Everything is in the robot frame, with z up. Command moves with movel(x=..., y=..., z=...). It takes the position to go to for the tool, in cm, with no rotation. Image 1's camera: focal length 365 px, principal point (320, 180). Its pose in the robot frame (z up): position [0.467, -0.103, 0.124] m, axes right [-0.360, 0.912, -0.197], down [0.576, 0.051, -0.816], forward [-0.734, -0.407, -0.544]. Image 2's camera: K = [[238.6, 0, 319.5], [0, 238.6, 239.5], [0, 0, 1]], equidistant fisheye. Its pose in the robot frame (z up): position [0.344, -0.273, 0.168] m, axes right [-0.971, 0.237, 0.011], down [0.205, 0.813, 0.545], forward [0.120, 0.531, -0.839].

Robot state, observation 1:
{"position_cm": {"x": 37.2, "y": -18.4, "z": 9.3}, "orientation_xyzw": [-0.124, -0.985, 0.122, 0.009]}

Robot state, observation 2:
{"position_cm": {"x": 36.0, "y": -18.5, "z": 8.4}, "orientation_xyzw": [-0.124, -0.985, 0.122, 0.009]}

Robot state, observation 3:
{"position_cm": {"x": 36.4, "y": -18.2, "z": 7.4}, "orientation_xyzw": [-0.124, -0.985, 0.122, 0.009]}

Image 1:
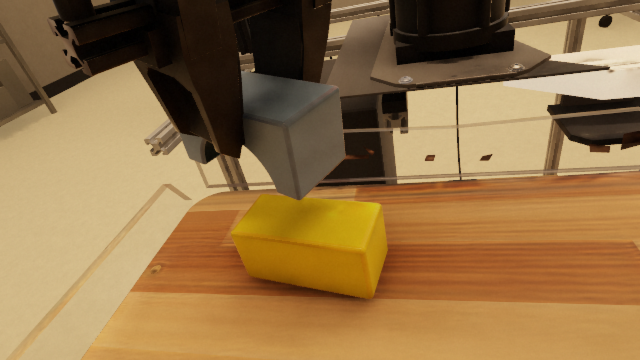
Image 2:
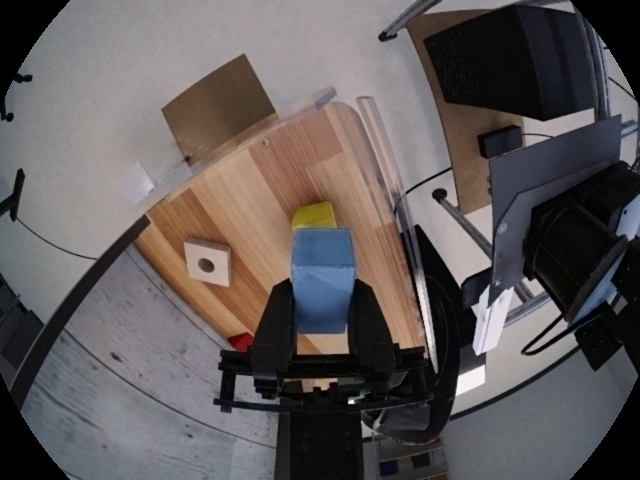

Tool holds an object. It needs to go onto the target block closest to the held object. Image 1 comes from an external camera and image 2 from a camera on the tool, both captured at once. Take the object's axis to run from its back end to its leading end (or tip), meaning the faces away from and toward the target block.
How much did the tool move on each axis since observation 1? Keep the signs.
{"x": -0.8, "y": 0.2, "z": -1.9}
